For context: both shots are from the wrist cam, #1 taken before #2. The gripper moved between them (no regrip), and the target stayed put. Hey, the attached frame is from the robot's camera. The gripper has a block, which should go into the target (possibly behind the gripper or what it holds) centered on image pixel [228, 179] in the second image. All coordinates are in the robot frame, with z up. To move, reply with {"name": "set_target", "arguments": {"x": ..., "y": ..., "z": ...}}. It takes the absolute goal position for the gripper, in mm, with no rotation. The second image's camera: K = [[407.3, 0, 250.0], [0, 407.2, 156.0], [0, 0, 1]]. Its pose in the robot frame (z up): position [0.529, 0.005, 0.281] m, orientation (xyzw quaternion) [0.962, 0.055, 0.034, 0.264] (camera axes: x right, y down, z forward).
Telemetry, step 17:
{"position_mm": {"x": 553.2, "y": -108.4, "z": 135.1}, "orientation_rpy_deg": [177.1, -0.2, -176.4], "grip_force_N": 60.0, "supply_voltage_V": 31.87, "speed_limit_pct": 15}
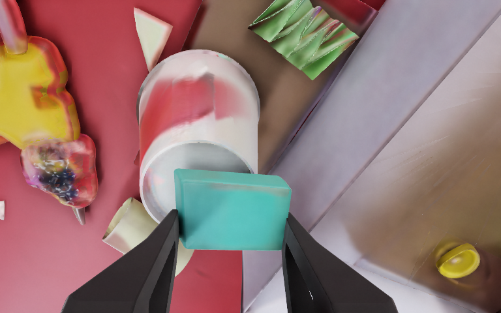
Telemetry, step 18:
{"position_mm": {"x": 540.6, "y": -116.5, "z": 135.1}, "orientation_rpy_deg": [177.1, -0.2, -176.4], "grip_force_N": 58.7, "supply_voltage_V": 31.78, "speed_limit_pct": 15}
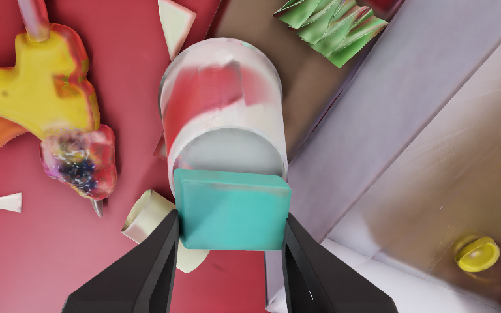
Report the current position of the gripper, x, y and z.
{"x": 540.6, "y": -116.5, "z": 135.1}
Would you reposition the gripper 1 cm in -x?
{"name": "set_target", "arguments": {"x": 530.6, "y": -116.5, "z": 135.1}}
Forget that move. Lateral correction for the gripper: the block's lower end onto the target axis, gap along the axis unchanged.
{"name": "set_target", "arguments": {"x": 539.6, "y": -104.9, "z": 135.1}}
